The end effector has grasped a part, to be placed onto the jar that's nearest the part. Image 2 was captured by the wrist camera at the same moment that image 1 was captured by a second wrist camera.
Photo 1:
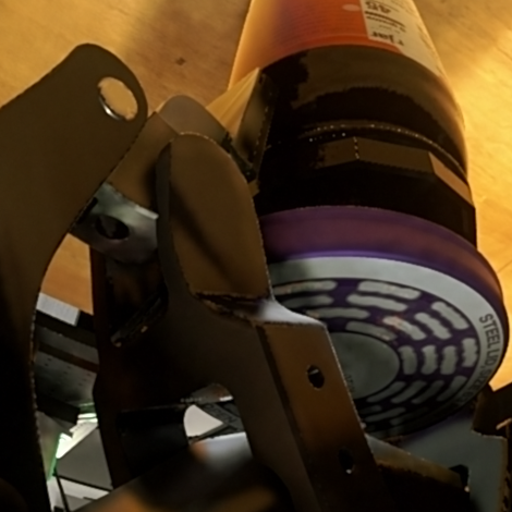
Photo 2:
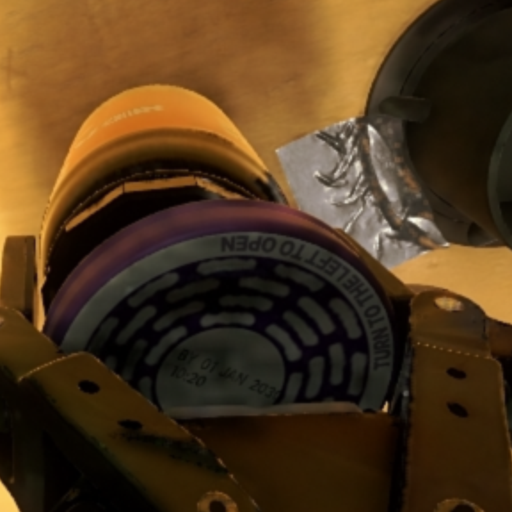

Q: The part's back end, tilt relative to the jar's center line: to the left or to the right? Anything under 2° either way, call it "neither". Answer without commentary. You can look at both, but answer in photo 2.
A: right
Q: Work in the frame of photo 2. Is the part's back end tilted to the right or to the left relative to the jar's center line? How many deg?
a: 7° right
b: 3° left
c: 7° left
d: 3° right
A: a
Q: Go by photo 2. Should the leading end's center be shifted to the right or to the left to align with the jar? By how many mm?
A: left, 6.4 mm
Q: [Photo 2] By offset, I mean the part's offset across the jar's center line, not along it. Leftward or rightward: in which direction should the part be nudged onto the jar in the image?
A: Leftward
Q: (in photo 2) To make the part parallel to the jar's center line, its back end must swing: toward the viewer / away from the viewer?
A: toward
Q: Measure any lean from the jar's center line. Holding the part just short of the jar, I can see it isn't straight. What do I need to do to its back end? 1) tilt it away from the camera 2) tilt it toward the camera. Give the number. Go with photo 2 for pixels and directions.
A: 2
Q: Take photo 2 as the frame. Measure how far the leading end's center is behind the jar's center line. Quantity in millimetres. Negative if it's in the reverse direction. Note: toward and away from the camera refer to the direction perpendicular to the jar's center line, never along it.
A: -0.5
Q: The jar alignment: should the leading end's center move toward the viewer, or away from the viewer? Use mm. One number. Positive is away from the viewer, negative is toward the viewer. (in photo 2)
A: 0.5
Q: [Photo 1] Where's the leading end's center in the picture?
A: (333,338)
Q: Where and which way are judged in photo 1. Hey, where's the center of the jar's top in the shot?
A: (350,258)
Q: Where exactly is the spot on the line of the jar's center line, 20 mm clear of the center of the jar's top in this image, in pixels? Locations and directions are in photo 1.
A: (357,334)
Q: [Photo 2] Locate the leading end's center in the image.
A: (209,357)
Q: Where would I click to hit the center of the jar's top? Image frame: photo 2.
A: (171,310)
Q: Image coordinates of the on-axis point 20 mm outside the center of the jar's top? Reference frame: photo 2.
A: (176,356)
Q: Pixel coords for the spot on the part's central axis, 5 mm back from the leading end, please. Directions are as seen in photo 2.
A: (216,373)
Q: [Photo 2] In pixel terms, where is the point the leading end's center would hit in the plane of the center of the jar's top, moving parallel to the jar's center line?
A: (199,304)
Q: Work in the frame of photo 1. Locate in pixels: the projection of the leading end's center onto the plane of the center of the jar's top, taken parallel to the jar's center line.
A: (328,249)
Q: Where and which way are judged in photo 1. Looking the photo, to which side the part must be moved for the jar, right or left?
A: Right
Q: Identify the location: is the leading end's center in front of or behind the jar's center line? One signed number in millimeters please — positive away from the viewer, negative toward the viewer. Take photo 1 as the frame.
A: -4.1
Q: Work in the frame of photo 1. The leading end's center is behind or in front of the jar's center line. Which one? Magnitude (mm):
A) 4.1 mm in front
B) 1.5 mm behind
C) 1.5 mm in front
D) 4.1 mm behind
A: A
